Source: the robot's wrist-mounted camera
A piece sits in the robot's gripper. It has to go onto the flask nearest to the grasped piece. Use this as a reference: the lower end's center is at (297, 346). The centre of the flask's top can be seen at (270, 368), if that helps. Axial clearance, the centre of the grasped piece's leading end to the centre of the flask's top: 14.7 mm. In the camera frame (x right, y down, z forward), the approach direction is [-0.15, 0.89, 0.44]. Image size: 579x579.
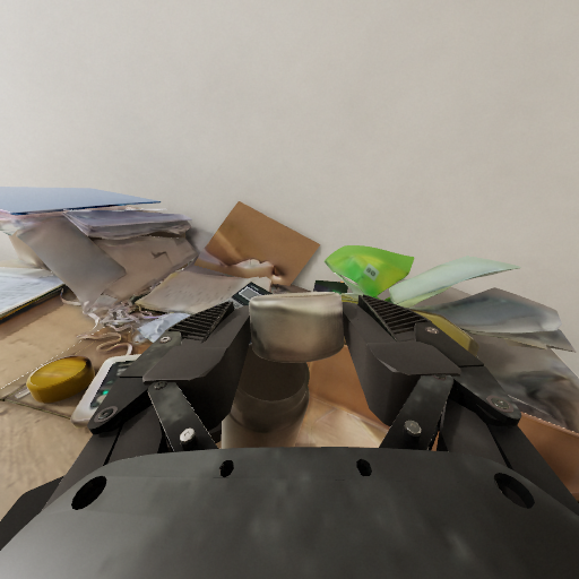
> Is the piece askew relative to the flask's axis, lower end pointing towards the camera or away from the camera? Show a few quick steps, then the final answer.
If it were straight, the piece would be seen about 49° from end-on
It's seen about 73° from end-on
Its top leans 73 - 49 = 24° away from the camera, so its lower end points towards the camera
Answer: towards

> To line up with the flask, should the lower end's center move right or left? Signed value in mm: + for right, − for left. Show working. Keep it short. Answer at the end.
Lower end at (297, 346), flask at (270, 368)
Gap along the axis ≈ 14.7 mm
Pushed straight on, it lands at (294, 361)
Its miss has a component of 22.2 px right
Scale that way ≈ 1.43 px/mm
Offset = 22.2 / 1.43 = 15.5 mm
Answer: -15.5

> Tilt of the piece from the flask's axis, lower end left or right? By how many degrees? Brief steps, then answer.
Lower end at (297, 346)
30 mm back along its center line: (295, 302)
If it were straight, that would be at (306, 309)
The difference has a component of 11.0 px left
At about 1.53 px/mm, that's 11.0 / 1.53 = 7.2 mm
Its top leans asin(7.2 / 30) = 14° that way, so its lower end points right
Answer: right, 14°

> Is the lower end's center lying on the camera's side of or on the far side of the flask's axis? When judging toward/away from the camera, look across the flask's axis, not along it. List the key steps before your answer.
Lower end at (297, 346), flask at (270, 368)
Gap along the axis ≈ 14.7 mm
Pushed straight on, it lands at (294, 361)
Its miss has a component of 11.5 px away from the camera
Scale that way ≈ 1.11 px/mm
Offset = 11.5 / 1.11 = 10.4 mm
Answer: far side
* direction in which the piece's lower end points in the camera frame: [0.05, 1.00, 0.02]
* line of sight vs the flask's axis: 42°
